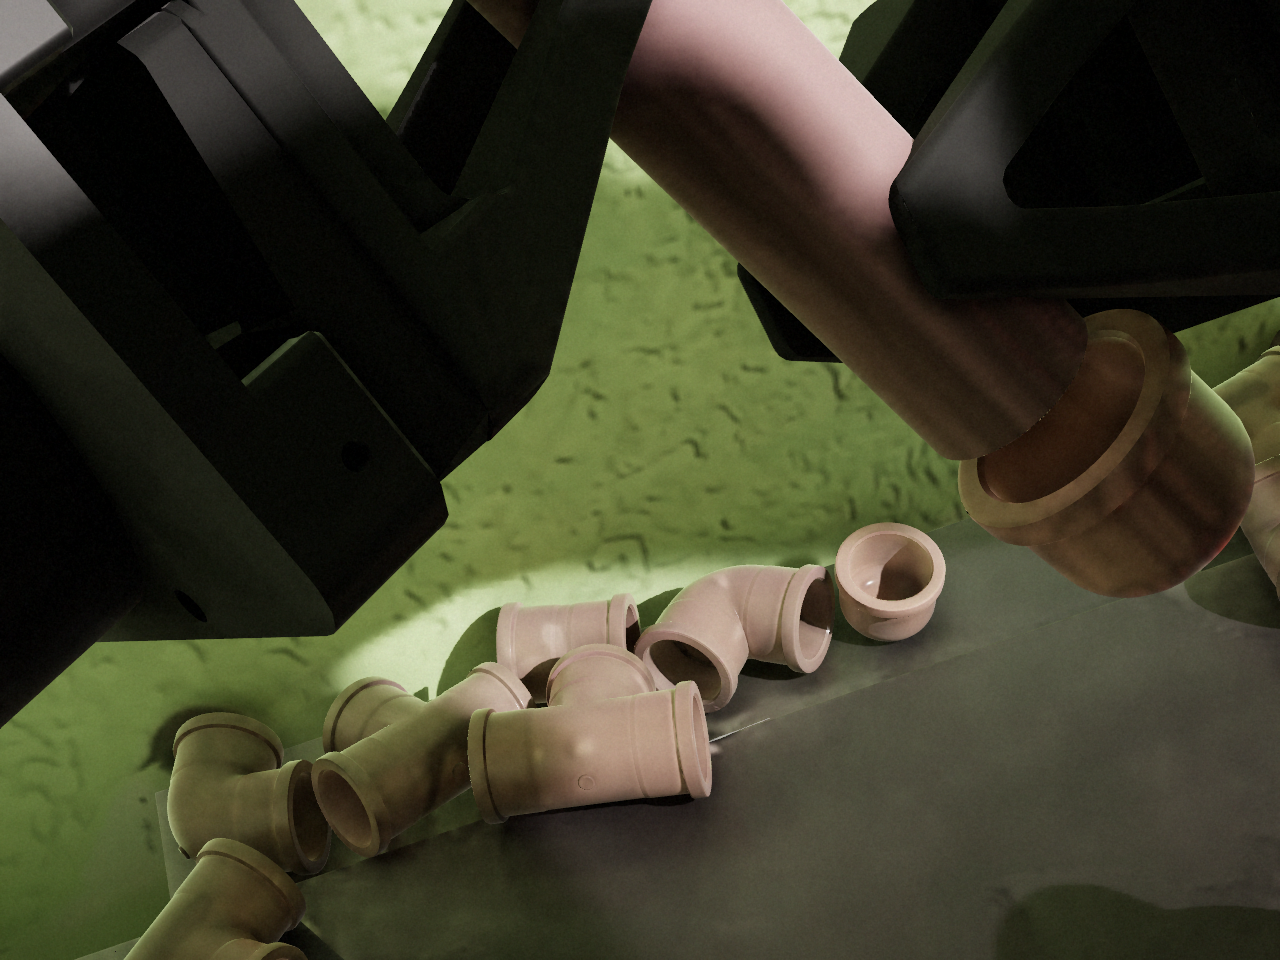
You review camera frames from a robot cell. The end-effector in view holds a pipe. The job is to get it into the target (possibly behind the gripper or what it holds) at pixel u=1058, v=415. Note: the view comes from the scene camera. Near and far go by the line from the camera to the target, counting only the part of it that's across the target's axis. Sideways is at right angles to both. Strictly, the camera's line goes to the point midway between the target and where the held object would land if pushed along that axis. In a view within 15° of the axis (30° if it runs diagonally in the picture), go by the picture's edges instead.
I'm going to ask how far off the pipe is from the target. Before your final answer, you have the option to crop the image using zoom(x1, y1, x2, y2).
zoom(540, 0, 1280, 740)
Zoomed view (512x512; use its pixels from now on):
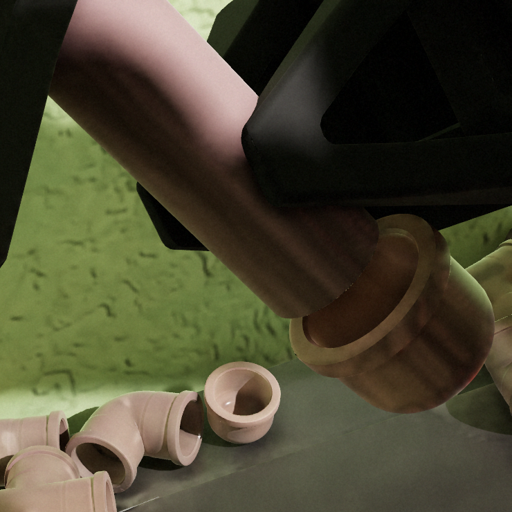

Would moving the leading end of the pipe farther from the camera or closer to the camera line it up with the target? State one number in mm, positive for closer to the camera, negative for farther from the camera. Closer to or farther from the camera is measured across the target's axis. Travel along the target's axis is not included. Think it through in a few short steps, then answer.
Leading end at (323, 266), target at (358, 287)
Gap along the axis ≈ 9.9 mm
Pushed straight in, it lands at (356, 295)
Its miss has a component of 4.0 px closer to the camera
Scale that way ≈ 2.73 px/mm
Offset = 4.0 / 2.73 = 1.5 mm
=> -1.5

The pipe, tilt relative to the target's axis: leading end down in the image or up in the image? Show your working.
Leading end at (323, 266)
50 mm back along its center line: (148, 89)
If it were straight, that would be at (138, 104)
The difference has a component of 17.9 px up in the image
At about 5.72 px/mm, that's 17.9 / 5.72 = 3.1 mm
Its rear end leans asin(3.1 / 50) = 4° that way, so its leading end points down in the image
=> Down

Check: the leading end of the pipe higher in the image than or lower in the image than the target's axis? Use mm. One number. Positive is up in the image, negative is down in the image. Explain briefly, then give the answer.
Leading end at (323, 266), target at (358, 287)
Gap along the axis ≈ 9.9 mm
Pushed straight in, it lands at (356, 295)
Its miss has a component of 6.7 px down in the image
Scale that way ≈ 5.17 px/mm
Offset = 6.7 / 5.17 = 1.3 mm
=> -1.3
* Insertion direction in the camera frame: [0.74, 0.55, 0.39]
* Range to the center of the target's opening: 25.3 cm
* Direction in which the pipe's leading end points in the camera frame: [0.70, 0.61, 0.38]
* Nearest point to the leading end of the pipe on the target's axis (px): (325, 258)
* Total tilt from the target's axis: 4 degrees
